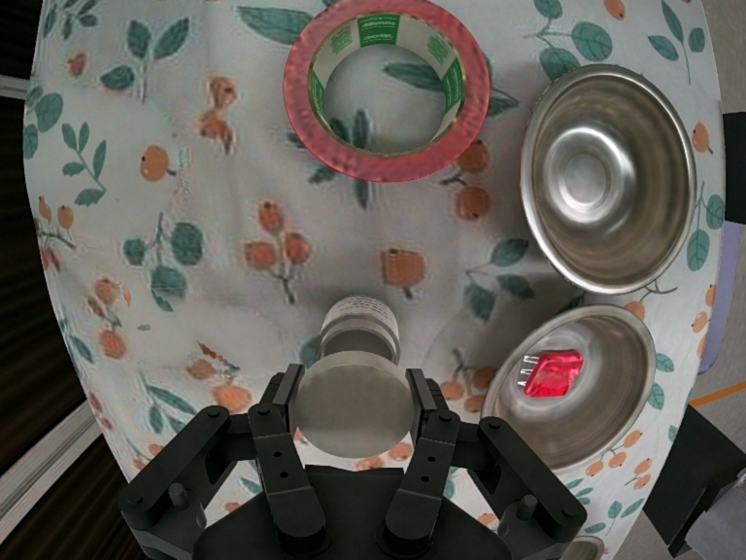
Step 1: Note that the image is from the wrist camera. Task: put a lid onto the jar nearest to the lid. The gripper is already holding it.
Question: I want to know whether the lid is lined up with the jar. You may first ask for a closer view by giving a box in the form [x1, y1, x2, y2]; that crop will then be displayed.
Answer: [250, 300, 440, 490]
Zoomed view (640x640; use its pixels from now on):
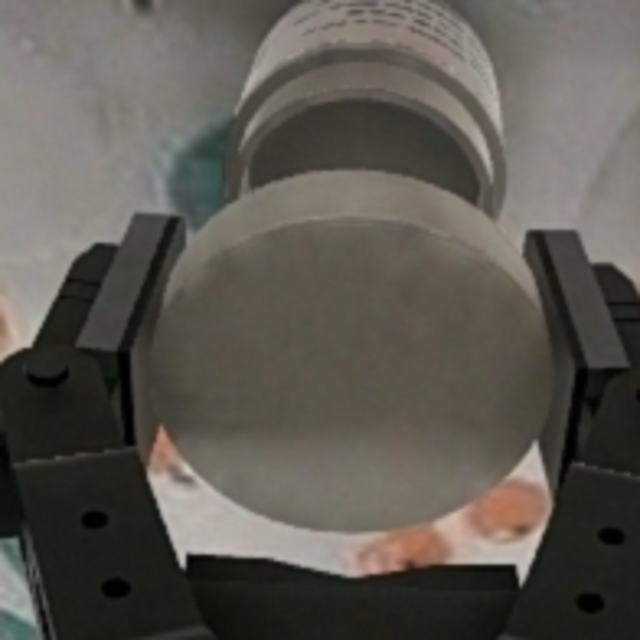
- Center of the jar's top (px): (360, 212)
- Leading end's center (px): (351, 337)
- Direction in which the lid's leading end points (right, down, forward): [-0.04, -0.28, 0.96]
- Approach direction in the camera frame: [0.01, -0.25, 0.97]
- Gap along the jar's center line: 0.0355 m
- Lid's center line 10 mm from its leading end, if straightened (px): (347, 380)
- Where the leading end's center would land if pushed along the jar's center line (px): (364, 213)
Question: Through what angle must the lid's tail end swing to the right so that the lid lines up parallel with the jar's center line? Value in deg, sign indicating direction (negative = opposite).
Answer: -3
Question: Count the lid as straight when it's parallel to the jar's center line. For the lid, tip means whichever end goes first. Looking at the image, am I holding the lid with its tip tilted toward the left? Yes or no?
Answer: Yes
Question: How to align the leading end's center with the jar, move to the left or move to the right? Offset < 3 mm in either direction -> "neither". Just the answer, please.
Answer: neither
